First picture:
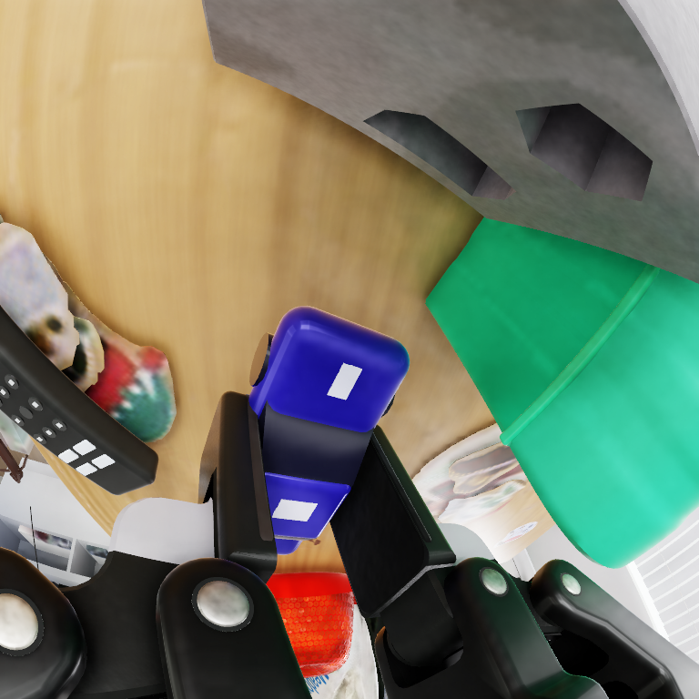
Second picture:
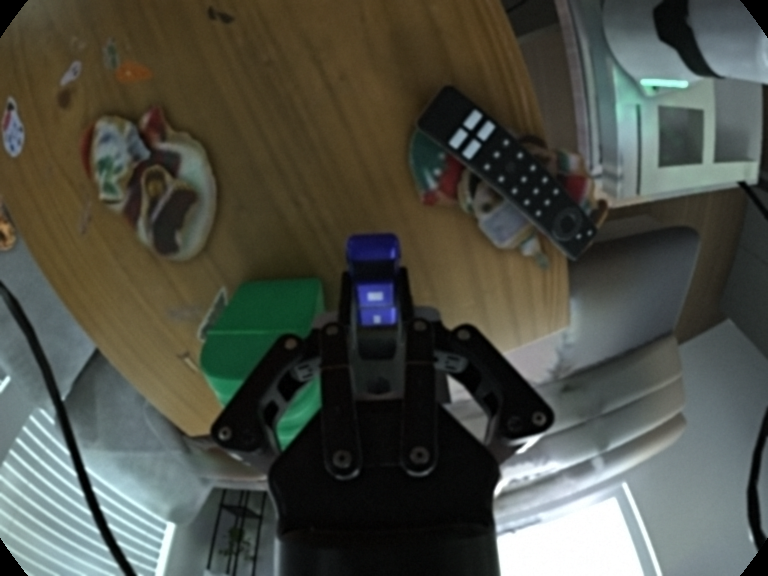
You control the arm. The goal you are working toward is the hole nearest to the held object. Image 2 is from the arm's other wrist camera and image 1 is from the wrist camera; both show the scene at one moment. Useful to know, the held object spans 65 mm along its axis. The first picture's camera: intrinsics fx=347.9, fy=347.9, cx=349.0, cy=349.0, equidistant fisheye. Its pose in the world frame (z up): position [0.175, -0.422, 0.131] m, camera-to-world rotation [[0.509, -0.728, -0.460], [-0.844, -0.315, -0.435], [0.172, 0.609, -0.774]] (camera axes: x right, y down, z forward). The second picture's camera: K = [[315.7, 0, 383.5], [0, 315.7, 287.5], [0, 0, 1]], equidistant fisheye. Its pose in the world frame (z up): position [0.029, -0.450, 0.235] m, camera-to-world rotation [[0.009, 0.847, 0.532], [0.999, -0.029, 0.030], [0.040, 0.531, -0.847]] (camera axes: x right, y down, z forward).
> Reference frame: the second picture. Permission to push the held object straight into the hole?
Not yet. Move the held object 0.9 mm to the left and 2.8 mm further from the camera. Then push it straight in.
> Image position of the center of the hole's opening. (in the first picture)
(445, 157)
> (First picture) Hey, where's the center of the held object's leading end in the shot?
(358, 325)
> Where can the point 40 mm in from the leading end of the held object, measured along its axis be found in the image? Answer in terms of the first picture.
(278, 483)
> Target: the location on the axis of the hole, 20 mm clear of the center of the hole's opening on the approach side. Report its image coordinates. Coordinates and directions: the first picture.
(395, 250)
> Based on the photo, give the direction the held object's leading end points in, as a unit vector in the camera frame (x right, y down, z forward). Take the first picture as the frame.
[0.44, -0.85, -0.28]
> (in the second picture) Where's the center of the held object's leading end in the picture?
(377, 321)
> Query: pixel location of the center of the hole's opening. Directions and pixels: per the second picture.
(376, 349)
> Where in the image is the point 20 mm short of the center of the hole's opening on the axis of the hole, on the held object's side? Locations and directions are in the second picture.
(376, 332)
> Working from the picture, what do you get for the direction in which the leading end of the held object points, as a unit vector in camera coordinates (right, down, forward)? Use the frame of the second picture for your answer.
[0.02, 0.70, 0.71]
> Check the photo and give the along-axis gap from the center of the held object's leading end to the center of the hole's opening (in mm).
34.8 mm
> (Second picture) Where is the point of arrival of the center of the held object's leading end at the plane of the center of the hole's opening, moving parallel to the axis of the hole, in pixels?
(378, 352)
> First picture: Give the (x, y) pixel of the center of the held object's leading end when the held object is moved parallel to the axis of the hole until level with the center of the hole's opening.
(450, 153)
